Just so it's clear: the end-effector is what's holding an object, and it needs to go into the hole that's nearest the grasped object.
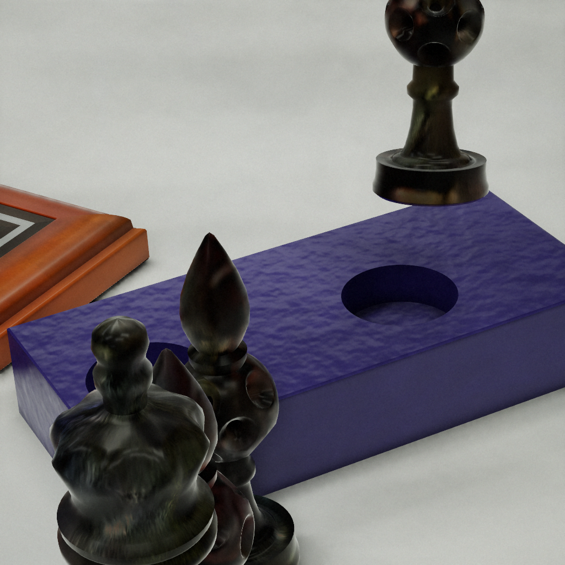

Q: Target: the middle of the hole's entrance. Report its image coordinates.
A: [399, 294]
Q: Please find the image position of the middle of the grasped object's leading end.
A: [430, 193]
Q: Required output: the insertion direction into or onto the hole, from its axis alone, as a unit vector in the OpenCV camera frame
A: [0.05, 0.86, 0.51]
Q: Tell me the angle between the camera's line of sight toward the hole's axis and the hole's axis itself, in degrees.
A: 59°
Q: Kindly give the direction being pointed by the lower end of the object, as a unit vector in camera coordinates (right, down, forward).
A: [-0.01, 0.95, 0.30]
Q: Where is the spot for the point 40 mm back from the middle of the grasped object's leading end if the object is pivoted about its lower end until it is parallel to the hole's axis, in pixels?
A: [429, 51]
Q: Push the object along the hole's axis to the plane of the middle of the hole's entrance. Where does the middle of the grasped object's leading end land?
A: [431, 288]
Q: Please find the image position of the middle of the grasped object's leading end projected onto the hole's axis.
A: [397, 199]
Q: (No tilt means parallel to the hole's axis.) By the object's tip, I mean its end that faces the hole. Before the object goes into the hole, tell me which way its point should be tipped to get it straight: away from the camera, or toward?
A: Away
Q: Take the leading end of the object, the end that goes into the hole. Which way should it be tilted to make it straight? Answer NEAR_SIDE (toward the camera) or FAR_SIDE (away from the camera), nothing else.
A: FAR_SIDE
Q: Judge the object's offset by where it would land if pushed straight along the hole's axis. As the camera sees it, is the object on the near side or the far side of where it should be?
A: the far side
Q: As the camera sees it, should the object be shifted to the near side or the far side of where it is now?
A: the near side
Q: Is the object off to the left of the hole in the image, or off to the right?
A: It's off to the right.
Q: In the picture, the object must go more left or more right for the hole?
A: More left
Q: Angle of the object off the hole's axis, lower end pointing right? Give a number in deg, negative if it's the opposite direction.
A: -2
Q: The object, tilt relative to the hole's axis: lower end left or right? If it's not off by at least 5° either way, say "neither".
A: neither
